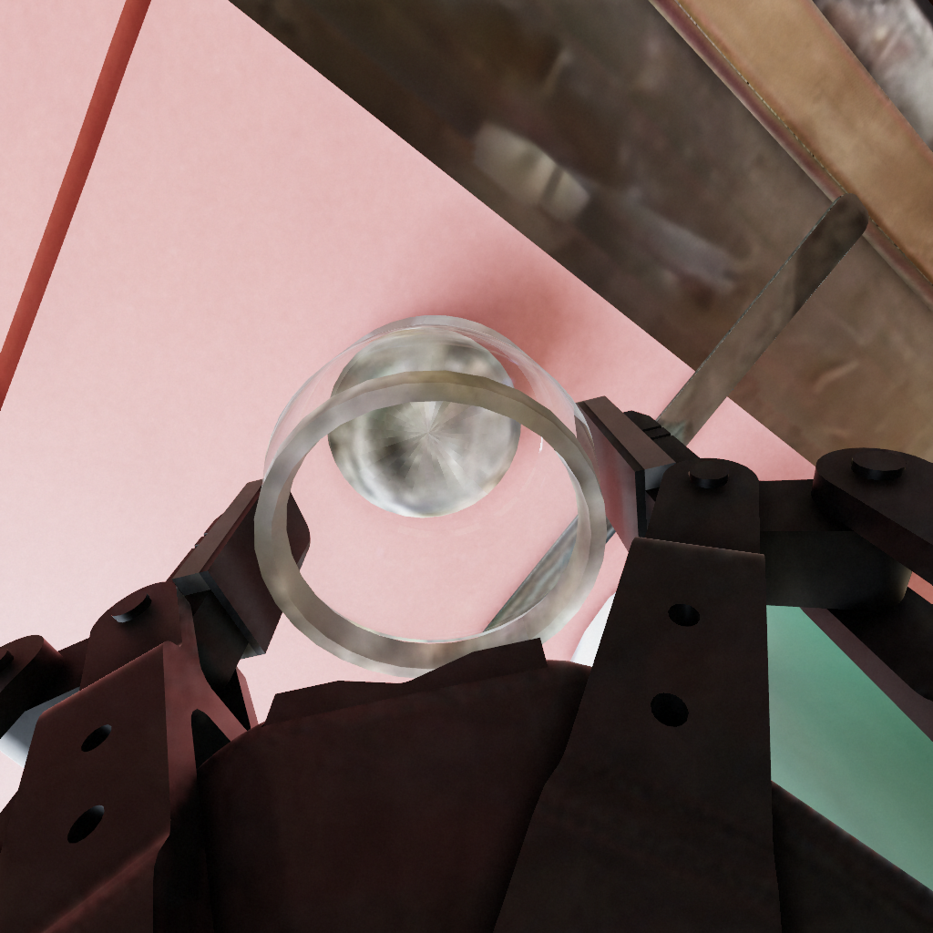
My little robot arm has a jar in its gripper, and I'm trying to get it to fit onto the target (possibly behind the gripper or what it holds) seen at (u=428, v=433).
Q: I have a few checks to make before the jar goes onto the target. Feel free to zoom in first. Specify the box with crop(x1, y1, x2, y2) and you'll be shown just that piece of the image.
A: crop(260, 280, 610, 630)
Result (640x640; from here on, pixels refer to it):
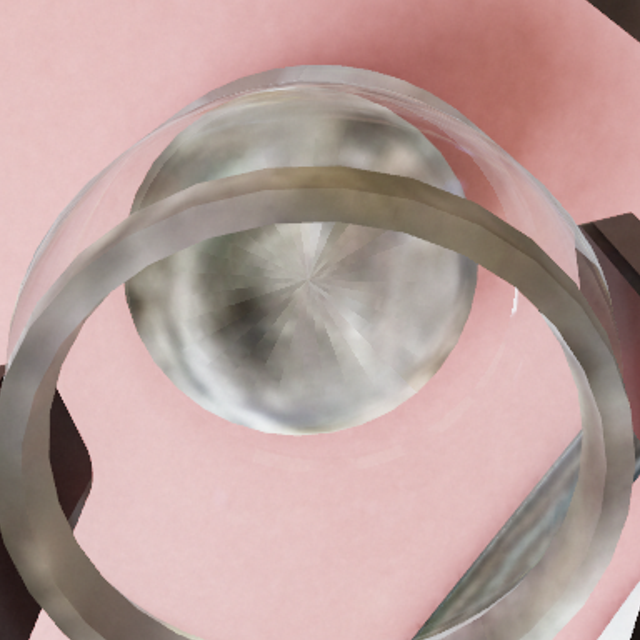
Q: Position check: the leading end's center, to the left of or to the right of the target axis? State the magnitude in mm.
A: right, 1.8 mm
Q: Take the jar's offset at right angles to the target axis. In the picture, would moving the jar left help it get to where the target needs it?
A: Yes
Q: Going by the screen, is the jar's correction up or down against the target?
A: The correction is down on the screen.
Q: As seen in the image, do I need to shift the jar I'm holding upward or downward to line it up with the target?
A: downward
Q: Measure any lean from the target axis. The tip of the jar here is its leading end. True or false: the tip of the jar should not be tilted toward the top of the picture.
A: True
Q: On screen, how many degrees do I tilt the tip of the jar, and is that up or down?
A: 6°, down
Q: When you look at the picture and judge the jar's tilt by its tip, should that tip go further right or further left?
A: The tip should go further left.
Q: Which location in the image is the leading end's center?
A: [324, 291]
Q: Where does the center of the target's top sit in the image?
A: [309, 280]
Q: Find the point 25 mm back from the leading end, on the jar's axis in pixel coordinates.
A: [323, 349]
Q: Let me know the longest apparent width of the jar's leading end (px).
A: 408 px
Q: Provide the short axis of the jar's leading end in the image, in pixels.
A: 383 px
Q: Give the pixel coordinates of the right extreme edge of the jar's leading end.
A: [524, 290]
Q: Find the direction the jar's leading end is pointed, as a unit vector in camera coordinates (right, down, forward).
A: [-0.06, -0.40, 0.91]
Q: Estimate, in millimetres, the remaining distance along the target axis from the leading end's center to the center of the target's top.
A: Hard to tell when looking along the axis: roughly 8 to 24 mm. A side view would settle it.
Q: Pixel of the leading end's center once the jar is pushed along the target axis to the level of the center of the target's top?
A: [319, 275]
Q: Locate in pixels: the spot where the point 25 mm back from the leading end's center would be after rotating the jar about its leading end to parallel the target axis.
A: [339, 333]
